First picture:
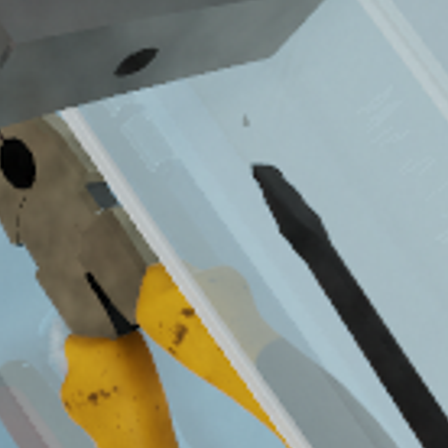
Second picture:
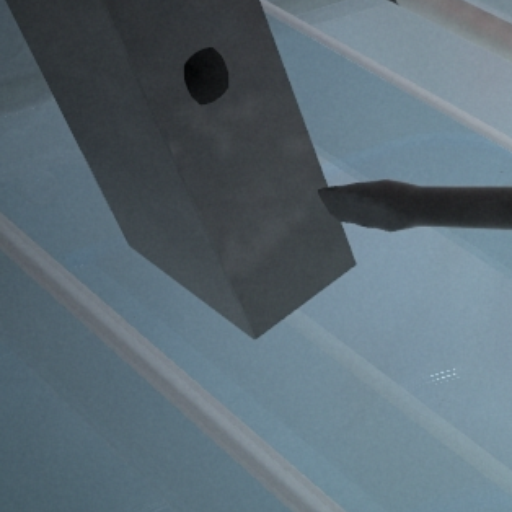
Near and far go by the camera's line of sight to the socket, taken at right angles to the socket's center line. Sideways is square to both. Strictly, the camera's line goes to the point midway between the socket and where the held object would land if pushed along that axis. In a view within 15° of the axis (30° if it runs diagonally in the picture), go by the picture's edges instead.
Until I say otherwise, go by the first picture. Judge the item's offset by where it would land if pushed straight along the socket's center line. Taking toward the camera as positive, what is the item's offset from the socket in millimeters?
-7.8 mm

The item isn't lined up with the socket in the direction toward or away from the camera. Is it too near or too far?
Too far

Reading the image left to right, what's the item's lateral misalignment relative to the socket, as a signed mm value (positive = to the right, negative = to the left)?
+5.1 mm

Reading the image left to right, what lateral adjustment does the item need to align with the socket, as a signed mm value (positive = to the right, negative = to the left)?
-5.1 mm

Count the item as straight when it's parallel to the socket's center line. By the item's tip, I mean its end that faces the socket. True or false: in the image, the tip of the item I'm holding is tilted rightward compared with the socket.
True

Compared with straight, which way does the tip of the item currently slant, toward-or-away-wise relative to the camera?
Away from the camera

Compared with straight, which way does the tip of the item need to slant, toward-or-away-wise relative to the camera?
Toward the camera

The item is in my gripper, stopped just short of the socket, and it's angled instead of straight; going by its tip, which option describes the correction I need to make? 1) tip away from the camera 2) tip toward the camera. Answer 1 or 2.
2
